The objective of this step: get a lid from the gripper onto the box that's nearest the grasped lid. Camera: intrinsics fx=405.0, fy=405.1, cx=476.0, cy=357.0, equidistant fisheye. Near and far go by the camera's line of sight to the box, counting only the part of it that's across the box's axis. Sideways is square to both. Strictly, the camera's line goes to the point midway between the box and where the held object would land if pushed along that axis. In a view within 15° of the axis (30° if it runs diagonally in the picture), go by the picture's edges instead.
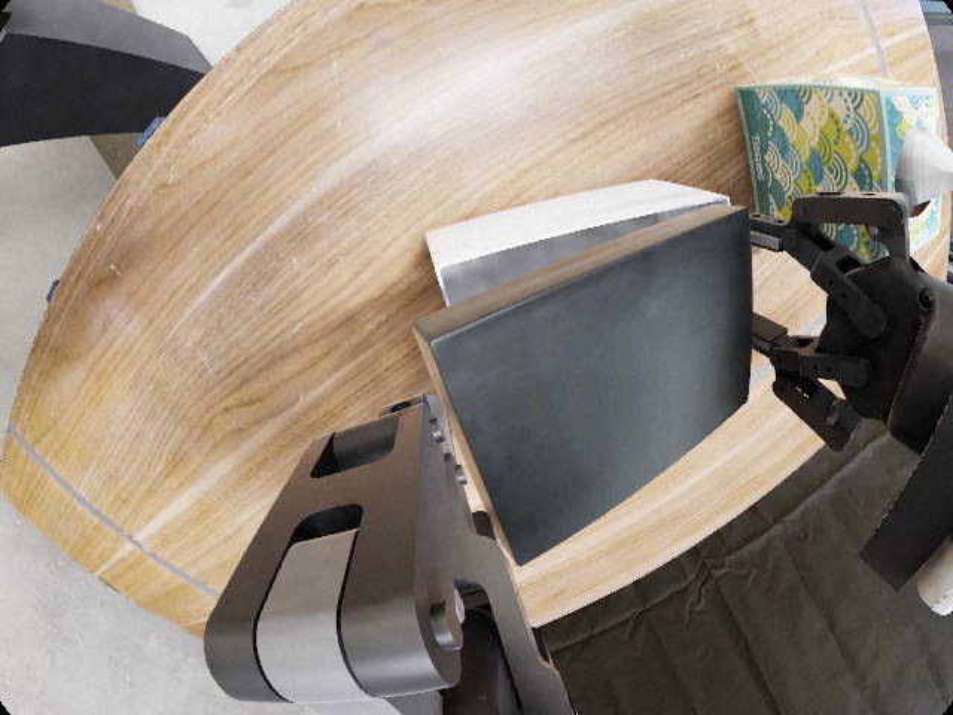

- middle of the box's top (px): (614, 325)
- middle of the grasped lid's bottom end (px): (619, 366)
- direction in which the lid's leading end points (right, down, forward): [-0.39, -0.31, 0.87]
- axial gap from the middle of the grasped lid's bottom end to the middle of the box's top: 30 mm
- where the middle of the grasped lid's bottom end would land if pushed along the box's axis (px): (594, 337)
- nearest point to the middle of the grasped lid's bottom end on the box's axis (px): (642, 352)
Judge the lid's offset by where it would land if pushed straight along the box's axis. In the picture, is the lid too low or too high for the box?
It's too low in the picture.
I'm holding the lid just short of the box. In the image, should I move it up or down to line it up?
up
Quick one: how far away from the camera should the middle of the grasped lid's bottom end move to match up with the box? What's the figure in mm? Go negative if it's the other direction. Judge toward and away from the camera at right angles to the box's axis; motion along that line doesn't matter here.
4
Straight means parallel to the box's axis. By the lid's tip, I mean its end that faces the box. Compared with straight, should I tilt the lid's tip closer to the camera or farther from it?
Farther from the camera.
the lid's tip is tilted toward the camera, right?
yes
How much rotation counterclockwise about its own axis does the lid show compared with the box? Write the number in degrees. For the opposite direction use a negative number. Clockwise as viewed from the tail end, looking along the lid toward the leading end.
1
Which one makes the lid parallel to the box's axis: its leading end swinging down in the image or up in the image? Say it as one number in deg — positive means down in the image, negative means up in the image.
-16
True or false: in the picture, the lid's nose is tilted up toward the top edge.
False
